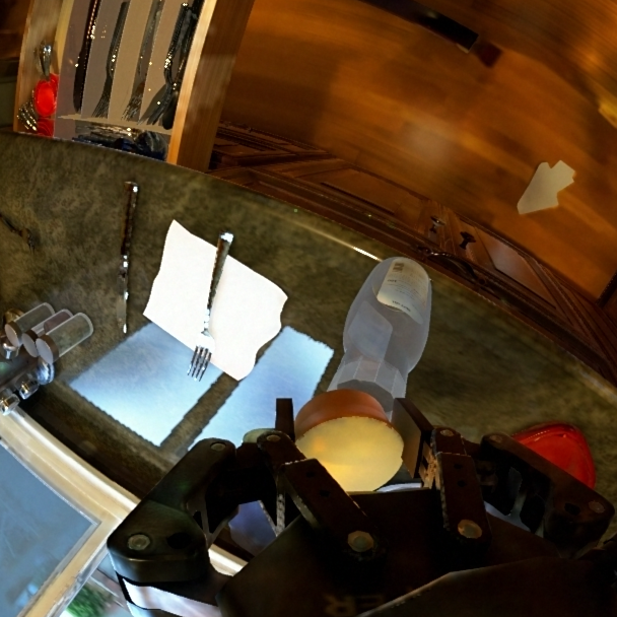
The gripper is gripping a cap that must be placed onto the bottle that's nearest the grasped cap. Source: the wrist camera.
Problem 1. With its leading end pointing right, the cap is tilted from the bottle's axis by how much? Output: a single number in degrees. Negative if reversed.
-22
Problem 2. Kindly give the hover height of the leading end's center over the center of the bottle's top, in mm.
14.2
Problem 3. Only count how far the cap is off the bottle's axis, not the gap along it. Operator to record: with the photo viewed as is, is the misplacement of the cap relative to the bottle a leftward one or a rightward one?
Leftward
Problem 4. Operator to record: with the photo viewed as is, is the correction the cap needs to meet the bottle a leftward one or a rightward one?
Rightward
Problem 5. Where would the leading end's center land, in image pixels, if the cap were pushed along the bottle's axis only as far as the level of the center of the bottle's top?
(347, 408)
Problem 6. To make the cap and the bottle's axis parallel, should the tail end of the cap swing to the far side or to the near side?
Far side
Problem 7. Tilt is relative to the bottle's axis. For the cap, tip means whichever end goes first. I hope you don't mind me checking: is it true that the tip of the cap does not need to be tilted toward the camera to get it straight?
No
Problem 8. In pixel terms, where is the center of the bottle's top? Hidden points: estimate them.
(362, 410)
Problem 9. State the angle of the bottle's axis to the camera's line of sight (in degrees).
41
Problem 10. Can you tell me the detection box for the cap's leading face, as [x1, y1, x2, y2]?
[293, 388, 385, 459]
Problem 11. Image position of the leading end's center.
(340, 426)
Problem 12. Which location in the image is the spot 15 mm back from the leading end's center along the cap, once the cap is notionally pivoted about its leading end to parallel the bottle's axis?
(331, 448)
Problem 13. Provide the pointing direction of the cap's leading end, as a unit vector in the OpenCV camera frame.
[-0.02, -0.53, 0.85]
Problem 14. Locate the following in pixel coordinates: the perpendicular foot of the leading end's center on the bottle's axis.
(355, 428)
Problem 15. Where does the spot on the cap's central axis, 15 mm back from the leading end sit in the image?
(344, 448)
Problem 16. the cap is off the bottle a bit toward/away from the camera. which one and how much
away, 2.6 mm
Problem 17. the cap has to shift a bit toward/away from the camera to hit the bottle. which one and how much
toward, 2.6 mm
